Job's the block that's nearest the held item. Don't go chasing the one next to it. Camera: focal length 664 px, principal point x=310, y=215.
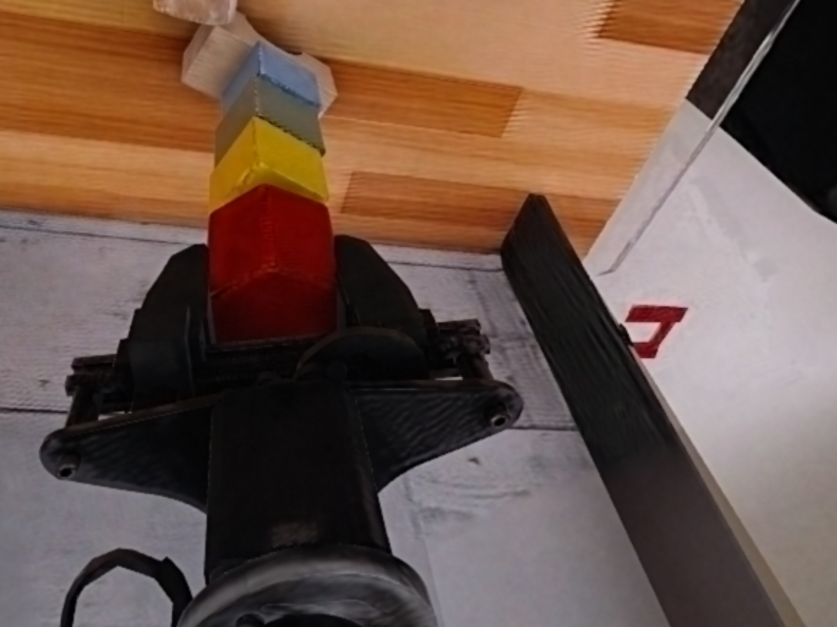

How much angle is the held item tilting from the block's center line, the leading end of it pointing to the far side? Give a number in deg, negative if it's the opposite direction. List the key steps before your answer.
If it were straight, the held item would be seen about 40° from end-on
It's seen about 37° from end-on
Its tail end leans 40 - 37 = 3° to the near side, so its leading end points to the far side
Answer: +3

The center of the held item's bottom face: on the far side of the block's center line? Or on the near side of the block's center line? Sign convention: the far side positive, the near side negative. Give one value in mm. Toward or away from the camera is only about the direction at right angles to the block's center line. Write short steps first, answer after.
Leading end at x=270, y=236, block at x=268, y=213
Gap along the axis ≈ 4.9 mm
Pushed straight on, it lands at x=270, y=227
Its miss has a component of 14.0 px to the far side
Scale that way ≈ 2.39 px/mm
Offset = 14.0 / 2.39 = 5.9 mm
Answer: +5.9

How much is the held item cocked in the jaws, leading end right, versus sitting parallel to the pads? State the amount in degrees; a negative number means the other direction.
+1
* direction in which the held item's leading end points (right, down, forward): [-0.09, -0.57, 0.82]
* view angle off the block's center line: 38 degrees
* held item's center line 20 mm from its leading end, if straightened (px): x=274, y=280
